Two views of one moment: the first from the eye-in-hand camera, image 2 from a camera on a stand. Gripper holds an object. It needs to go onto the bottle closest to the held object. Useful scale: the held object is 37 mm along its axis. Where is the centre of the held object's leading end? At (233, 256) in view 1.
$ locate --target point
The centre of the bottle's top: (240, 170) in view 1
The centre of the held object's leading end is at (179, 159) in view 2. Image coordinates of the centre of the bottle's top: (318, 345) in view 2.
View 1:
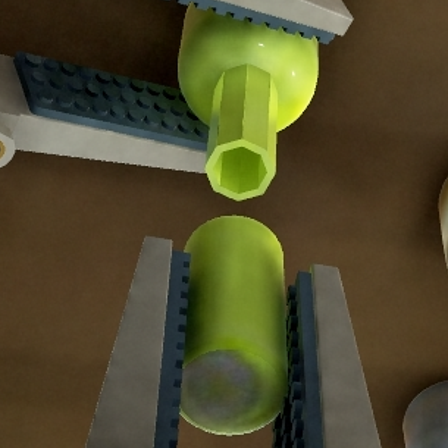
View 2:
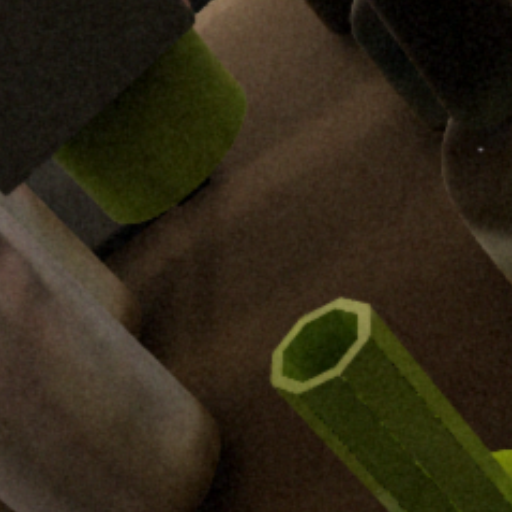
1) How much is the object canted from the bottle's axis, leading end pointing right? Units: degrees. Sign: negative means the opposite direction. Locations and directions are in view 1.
-1

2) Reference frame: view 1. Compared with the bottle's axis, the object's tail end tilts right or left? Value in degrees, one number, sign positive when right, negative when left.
1

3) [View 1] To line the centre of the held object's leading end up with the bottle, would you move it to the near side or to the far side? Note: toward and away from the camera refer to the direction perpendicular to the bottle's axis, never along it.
Near side

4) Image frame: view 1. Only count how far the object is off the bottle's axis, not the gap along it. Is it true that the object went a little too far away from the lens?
Yes

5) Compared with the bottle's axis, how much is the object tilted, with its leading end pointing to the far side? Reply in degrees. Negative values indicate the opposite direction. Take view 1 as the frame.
0

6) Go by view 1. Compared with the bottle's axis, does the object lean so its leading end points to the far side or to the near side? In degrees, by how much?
0°
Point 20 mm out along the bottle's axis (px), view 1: (236, 227)
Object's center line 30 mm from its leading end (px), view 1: (229, 364)
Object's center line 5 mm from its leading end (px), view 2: (146, 121)
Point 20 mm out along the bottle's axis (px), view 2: (205, 218)
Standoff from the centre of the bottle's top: 0.0265 m
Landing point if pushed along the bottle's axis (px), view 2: (332, 334)
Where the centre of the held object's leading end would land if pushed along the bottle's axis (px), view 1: (238, 178)

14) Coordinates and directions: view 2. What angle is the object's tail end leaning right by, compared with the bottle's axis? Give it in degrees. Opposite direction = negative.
0
